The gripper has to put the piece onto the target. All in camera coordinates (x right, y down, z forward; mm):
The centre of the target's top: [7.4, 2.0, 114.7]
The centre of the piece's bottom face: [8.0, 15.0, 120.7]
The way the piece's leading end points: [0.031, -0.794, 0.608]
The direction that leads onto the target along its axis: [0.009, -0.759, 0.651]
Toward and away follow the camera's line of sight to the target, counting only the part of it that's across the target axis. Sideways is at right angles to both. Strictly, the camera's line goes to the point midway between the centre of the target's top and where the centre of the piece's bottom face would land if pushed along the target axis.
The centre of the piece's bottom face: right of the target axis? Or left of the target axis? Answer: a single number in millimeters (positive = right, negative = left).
0
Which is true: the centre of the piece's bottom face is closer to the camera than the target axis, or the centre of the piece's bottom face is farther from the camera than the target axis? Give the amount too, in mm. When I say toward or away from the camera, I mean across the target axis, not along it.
13 mm farther
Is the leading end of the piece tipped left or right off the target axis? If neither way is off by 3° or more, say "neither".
neither
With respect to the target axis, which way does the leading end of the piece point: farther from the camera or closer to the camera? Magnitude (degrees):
3° closer
